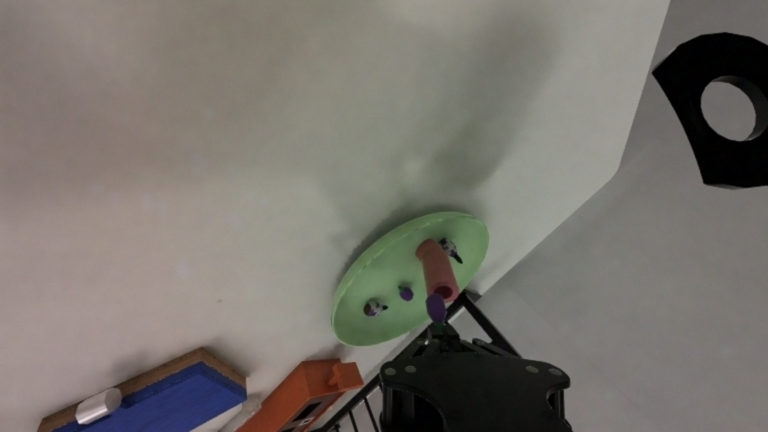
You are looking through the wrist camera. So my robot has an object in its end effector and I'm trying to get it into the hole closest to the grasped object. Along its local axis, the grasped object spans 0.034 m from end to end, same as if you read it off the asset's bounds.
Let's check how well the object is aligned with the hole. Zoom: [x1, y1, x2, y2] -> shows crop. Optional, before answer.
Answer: [400, 260, 500, 360]
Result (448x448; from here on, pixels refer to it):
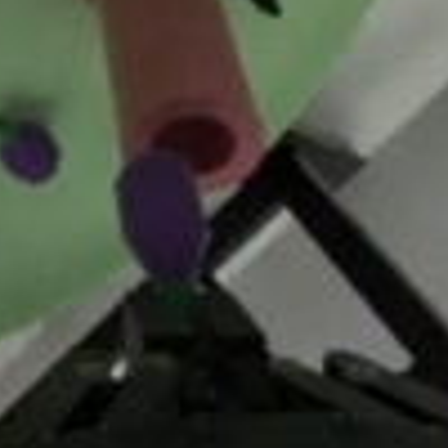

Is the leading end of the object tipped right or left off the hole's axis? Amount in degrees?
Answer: 0 deg

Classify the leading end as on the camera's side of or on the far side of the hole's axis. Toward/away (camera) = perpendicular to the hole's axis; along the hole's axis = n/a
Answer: camera's side

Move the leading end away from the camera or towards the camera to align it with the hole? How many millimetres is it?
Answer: 9.4 mm away

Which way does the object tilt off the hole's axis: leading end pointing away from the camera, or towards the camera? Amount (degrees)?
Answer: 7 deg towards

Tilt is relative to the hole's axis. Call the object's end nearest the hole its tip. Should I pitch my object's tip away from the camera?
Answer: Yes.
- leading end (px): (151,166)
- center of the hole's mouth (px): (193,147)
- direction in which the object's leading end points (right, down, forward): [-0.01, -0.60, 0.80]
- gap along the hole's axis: 11.2 mm
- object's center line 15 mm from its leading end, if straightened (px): (164,234)
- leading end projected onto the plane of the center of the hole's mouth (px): (142,121)
